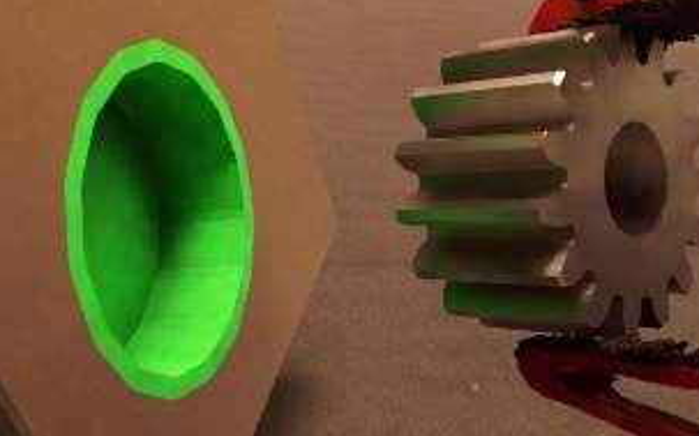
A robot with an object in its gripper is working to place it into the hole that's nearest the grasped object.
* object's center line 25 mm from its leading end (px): [634, 180]
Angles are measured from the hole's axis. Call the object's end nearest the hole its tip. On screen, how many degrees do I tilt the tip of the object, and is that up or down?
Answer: 2°, down
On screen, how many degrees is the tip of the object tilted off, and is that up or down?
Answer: 2°, up
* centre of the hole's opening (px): [175, 217]
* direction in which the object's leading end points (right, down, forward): [-0.75, 0.04, 0.66]
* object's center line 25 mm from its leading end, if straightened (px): [660, 171]
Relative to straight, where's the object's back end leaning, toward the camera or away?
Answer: It's leaning toward the camera.
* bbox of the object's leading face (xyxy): [392, 44, 574, 326]
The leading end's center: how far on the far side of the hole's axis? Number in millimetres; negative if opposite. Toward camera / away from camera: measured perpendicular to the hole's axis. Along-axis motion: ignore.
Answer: 20.5
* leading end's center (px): [492, 184]
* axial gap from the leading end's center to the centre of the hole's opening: 41.4 mm
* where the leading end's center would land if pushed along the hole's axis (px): [240, 202]
